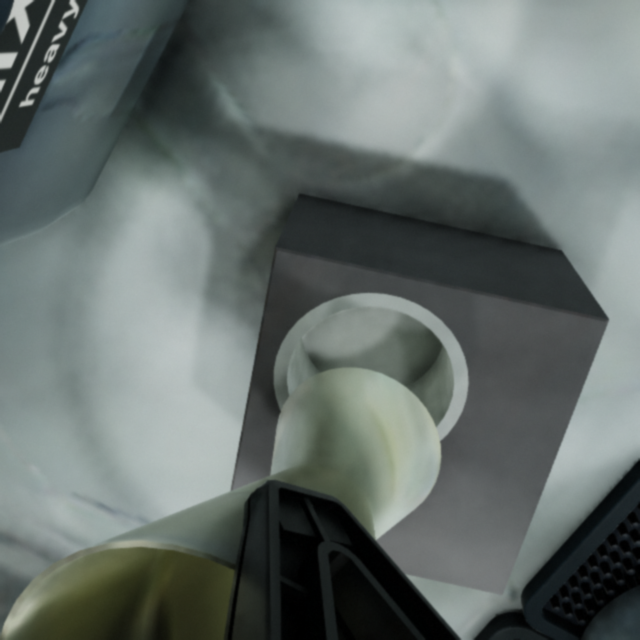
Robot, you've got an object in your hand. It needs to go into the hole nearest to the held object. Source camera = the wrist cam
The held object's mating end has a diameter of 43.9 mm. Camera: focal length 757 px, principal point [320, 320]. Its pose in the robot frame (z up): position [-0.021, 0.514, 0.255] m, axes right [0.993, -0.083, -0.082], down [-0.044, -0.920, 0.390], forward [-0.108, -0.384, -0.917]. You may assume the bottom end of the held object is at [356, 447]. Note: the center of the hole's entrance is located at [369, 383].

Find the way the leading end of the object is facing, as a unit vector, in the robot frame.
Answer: [0.19, -0.14, -0.97]
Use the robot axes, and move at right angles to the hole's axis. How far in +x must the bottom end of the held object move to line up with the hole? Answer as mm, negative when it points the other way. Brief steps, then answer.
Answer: Move right ≈ 2.7 mm, along [0.99, -0.11, 0.00]
Move away from the camera ≈ -5.6 mm, along [-0.11, -0.99, 0.00]
x: 2.7 × 0.99 + -5.6 × -0.11 = 3.3 mm
=> 3.3
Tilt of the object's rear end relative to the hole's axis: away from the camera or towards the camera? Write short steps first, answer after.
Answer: Leading end at [356, 447]
20 mm back along its center line: [336, 482]
If it were straight, that would be at [352, 494]
The difference has a component of 8.5 px towards the camera
At about 3.54 px/mm, that's 8.5 / 3.54 = 2.4 mm
Its rear end leans asin(2.4 / 20) = 7° that way, so its leading end points away from the camera
=> Towards
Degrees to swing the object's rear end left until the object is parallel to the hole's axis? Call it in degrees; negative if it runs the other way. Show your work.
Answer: Leading end at [356, 447]
20 mm back along its center line: [336, 482]
If it were straight, that would be at [352, 494]
The difference has a component of 17.2 px left
At about 4.25 px/mm, that's 17.2 / 4.25 = 4.0 mm
Its rear end leans asin(4.0 / 20) = 12° that way, so its leading end points right
=> -12
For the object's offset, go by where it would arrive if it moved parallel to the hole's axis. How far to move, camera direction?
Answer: 5.6 mm toward the camera.
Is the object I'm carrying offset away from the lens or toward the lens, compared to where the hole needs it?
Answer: It's offset away from the lens.
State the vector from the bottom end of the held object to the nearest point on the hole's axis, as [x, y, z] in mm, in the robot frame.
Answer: [3.3, 5.3, 0.0]
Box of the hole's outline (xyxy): [287, 307, 453, 454]
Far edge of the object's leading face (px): [349, 522]
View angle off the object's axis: 28 deg
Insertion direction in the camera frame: [0.08, -0.39, 0.92]
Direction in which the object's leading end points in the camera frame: [0.28, -0.26, 0.93]
